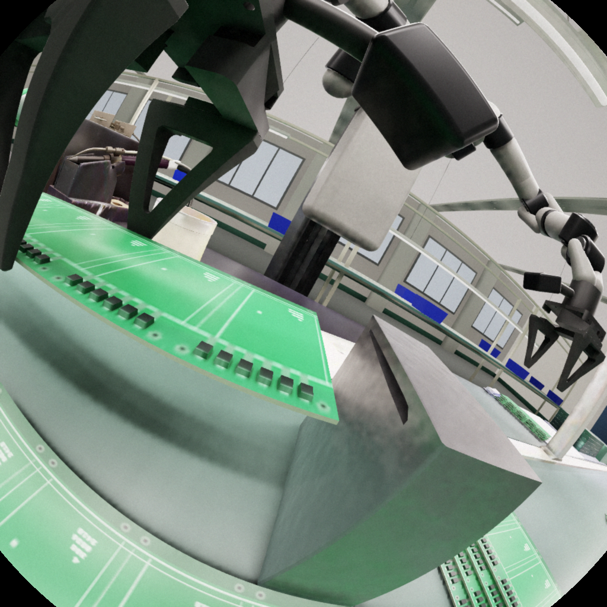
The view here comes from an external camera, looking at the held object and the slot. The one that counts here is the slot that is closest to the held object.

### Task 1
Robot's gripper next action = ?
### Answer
Swing the held object's tail end 6 degrees up in the image and 8 degrees farther from the camera, pivoting on its leading end. Move the held object 5.9 mm up in the image and 3.9 mm farther from the camera. Then push it straight in.

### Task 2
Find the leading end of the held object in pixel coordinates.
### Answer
(322, 346)

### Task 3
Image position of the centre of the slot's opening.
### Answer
(381, 359)

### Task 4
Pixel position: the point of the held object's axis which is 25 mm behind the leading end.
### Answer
(254, 317)

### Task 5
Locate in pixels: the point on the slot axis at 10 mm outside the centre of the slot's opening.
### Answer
(358, 347)

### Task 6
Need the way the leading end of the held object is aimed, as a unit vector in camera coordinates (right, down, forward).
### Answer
[0.91, 0.40, 0.12]

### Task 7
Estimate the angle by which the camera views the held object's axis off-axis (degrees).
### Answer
76

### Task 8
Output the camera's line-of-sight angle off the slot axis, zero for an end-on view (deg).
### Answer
71

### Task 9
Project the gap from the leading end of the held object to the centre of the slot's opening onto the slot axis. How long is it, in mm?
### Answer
22.0 mm

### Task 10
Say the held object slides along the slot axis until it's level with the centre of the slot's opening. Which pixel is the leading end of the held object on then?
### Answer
(376, 375)

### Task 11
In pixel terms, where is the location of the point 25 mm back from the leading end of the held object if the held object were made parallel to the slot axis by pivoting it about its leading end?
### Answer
(259, 310)

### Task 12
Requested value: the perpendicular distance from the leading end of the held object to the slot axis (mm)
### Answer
7.1
